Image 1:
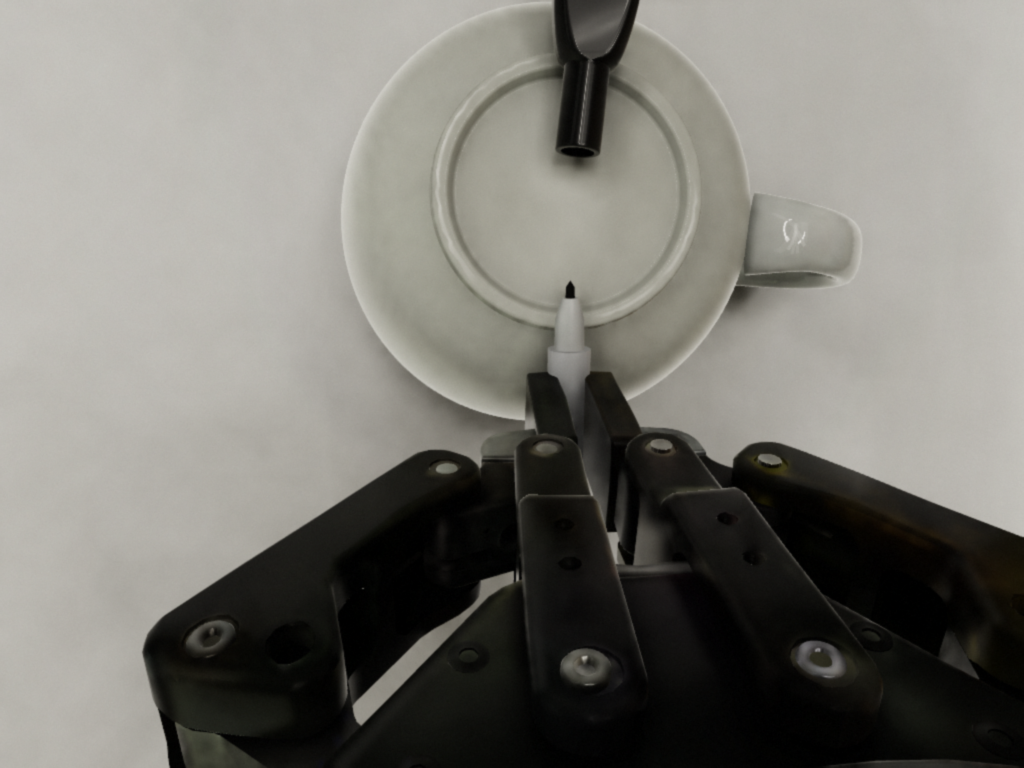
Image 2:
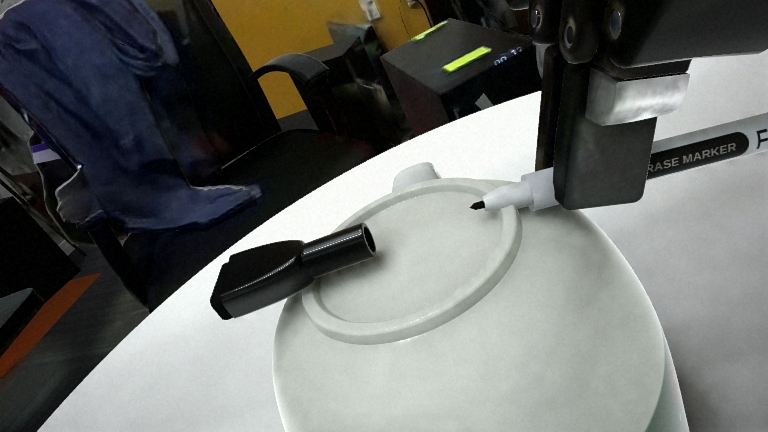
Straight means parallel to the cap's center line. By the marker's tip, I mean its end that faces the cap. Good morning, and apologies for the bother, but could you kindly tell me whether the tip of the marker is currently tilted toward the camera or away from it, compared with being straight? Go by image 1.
Toward
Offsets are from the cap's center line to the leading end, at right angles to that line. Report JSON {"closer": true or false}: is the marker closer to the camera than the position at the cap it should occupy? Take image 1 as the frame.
{"closer": false}
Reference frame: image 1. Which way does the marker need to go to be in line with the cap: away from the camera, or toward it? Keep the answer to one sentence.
It needs to go toward the camera.
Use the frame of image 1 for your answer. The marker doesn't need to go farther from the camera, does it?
No, it doesn't.
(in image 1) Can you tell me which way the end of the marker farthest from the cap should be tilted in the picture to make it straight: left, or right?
Left
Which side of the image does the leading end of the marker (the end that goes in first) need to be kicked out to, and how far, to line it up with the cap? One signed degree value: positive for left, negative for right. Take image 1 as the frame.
-5.6°
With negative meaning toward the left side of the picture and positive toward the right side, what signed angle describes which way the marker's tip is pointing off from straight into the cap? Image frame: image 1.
-5.6°
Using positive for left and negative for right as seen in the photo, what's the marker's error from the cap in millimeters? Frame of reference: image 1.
-1.7 mm
